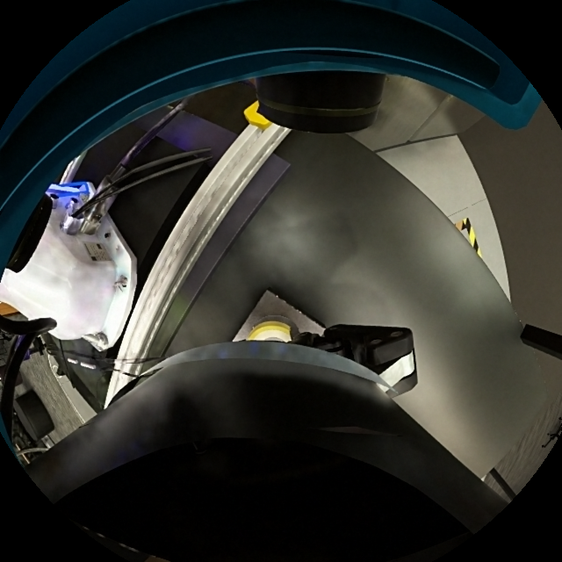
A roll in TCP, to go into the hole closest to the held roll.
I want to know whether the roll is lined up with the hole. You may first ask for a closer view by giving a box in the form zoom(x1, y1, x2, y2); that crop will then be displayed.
zoom(220, 290, 320, 390)
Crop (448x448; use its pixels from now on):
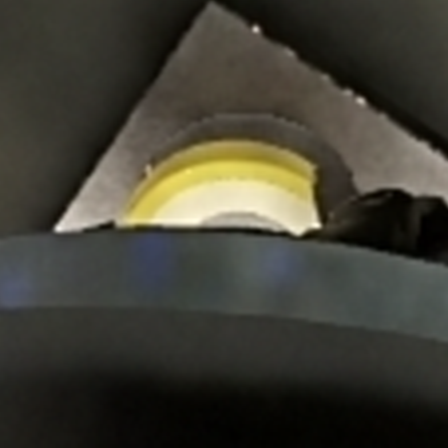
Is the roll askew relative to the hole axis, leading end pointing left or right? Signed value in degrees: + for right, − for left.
-4
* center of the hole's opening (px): x=249, y=212
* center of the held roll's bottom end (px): x=239, y=239
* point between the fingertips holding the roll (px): x=229, y=256
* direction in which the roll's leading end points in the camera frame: [-0.01, -0.07, 1.00]
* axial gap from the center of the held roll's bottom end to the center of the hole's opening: 15 mm
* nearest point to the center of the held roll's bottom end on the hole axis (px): x=241, y=238
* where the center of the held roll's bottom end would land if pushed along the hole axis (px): x=247, y=213
